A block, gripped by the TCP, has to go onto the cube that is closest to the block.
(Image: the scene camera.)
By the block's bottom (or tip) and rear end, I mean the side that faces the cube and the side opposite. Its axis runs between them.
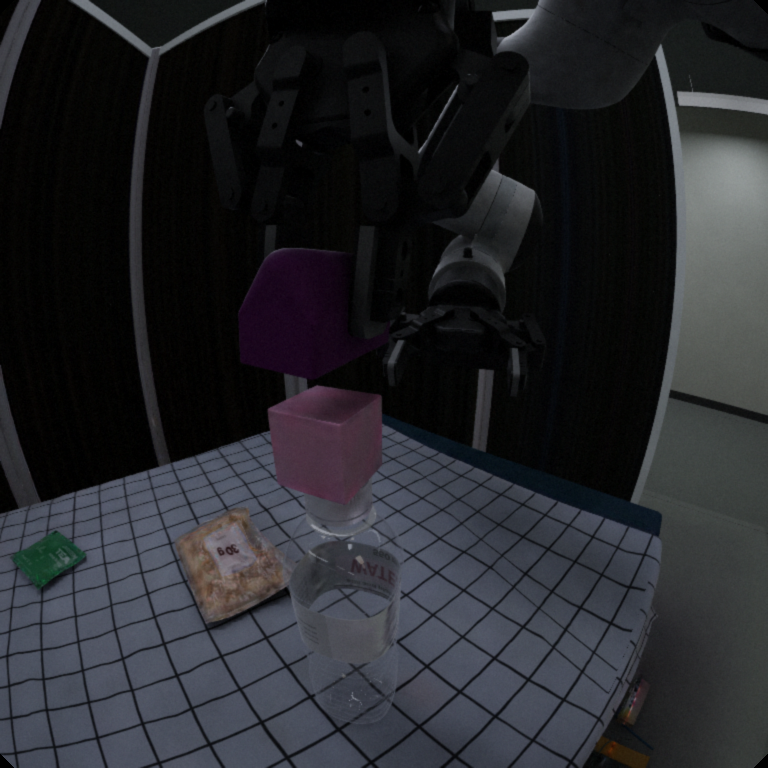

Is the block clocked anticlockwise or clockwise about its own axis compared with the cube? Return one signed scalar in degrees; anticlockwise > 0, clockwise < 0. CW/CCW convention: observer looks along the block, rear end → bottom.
2
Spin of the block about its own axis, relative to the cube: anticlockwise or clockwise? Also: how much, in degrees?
Anticlockwise, 2°
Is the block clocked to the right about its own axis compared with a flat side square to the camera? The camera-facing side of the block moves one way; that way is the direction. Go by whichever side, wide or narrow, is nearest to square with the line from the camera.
No
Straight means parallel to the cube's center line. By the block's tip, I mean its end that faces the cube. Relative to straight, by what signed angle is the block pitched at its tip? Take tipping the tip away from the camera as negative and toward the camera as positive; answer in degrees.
-4°
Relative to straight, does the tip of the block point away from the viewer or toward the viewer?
away
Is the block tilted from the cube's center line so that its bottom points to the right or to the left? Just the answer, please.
Left
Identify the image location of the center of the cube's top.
(326, 401)
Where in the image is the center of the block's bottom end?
(322, 350)
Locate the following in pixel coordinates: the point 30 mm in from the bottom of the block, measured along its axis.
(326, 272)
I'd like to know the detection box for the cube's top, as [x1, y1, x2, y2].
[265, 384, 383, 424]
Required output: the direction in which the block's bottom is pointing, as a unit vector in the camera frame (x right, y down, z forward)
[-0.09, 0.94, 0.34]
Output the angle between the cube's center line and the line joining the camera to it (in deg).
70°
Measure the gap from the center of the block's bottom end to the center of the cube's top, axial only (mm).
20.6 mm
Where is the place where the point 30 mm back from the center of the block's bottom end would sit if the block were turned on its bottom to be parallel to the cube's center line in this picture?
(320, 272)
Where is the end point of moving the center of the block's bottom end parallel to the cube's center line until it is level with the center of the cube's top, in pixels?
(324, 401)
